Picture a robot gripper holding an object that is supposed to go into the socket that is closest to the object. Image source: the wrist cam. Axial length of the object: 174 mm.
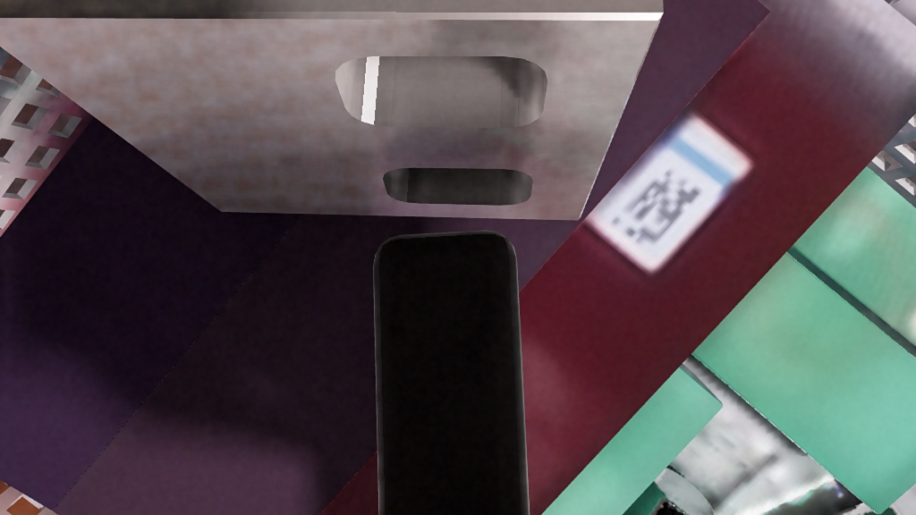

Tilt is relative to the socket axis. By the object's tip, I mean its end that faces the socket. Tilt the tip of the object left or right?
Right

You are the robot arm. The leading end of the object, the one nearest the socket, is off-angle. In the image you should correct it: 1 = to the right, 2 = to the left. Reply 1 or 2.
1

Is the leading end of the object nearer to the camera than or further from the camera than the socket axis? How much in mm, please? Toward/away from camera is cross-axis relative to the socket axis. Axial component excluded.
further, 4 mm

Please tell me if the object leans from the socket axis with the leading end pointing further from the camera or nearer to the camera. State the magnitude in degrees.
nearer, 0.8°
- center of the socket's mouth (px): (457, 187)
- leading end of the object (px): (443, 238)
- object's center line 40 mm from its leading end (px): (453, 487)
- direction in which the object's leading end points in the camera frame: [-0.04, -0.97, 0.22]
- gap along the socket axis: 8 mm
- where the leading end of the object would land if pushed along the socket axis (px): (446, 195)
